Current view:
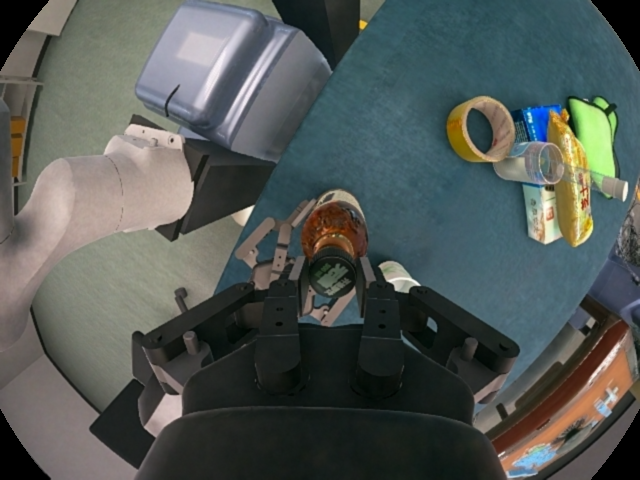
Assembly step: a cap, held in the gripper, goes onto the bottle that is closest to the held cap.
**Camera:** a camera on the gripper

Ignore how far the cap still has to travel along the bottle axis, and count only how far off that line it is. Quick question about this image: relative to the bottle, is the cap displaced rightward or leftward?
It's displaced rightward.
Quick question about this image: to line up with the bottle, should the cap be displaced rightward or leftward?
It should be displaced leftward.
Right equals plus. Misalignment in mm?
1.7 mm
